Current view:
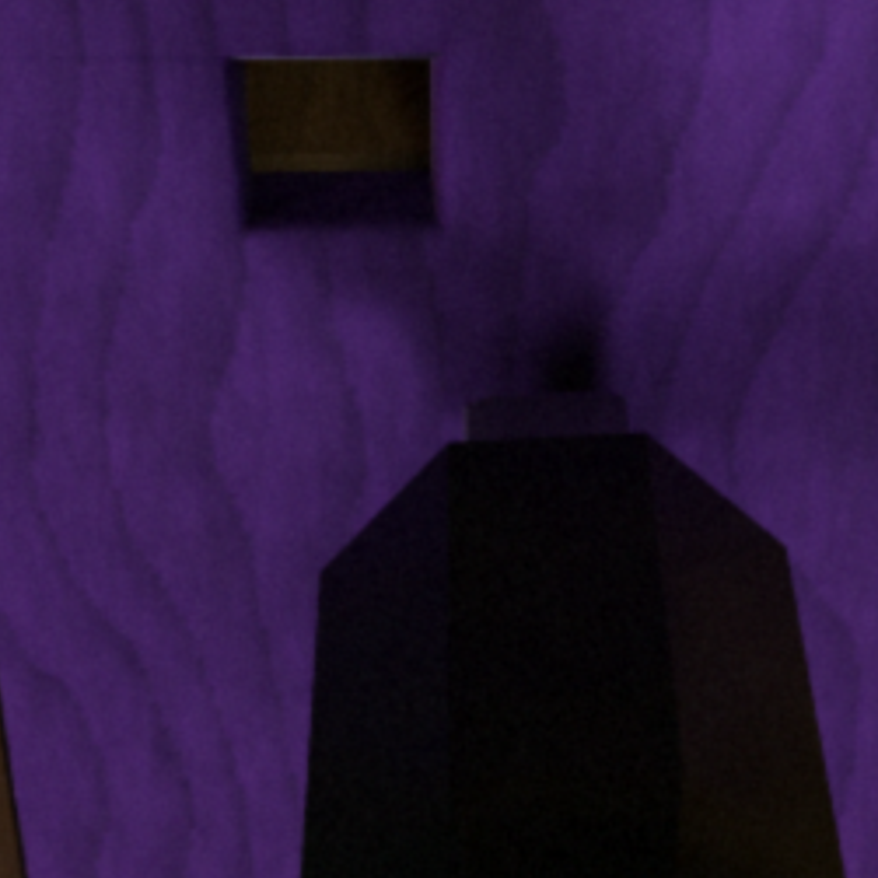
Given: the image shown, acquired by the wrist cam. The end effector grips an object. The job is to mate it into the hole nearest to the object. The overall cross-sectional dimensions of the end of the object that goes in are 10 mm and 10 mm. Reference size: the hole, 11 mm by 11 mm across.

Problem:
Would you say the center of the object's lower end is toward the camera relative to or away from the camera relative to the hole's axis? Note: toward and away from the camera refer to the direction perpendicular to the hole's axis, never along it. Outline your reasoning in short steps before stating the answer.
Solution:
Leading end at [546, 442], hole at [337, 147]
Gap along the axis ≈ 3.3 mm
Pushed straight in, it lands at [544, 408]
Its miss has a component of 268.4 px away from the camera
Scale that way ≈ 13.21 px/mm
Offset = 268.4 / 13.21 = 20.3 mm
Answer: Away

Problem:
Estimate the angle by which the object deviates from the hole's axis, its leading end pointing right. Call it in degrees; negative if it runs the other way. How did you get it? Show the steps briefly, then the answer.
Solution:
Leading end at [546, 442]
30 mm back along its center line: [561, 695]
If it were straight, that would be at [574, 783]
The difference has a component of 10.9 px left
At about 17.93 px/mm, that's 10.9 / 17.93 = 0.6 mm
Its tail end leans asin(0.6 / 30) = 1° that way, so its leading end points right
Answer: +1

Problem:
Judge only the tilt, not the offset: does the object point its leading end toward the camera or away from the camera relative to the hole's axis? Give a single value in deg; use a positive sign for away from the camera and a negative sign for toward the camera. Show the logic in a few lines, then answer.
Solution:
If it were straight, the object would be seen about 40° from end-on
It's seen about 28° from end-on
Its tail end leans 40 - 28 = 12° toward the camera, so its leading end points away from the camera
Answer: +12

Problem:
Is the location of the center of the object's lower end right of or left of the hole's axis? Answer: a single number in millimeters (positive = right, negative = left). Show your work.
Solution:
Leading end at [546, 442], hole at [337, 147]
Gap along the axis ≈ 3.3 mm
Pushed straight in, it lands at [544, 408]
Its miss has a component of 193.1 px right
Scale that way ≈ 16.36 px/mm
Offset = 193.1 / 16.36 = 11.8 mm
Answer: +11.8

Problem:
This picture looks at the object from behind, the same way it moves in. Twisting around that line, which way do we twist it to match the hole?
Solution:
Clockwise.

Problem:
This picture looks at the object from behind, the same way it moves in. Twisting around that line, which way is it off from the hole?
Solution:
Counterclockwise.
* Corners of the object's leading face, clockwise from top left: [478, 387], [608, 380], [613, 495], [486, 502]
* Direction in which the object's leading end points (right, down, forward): [-0.05, -0.55, 0.83]
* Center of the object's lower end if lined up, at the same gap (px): [338, 181]
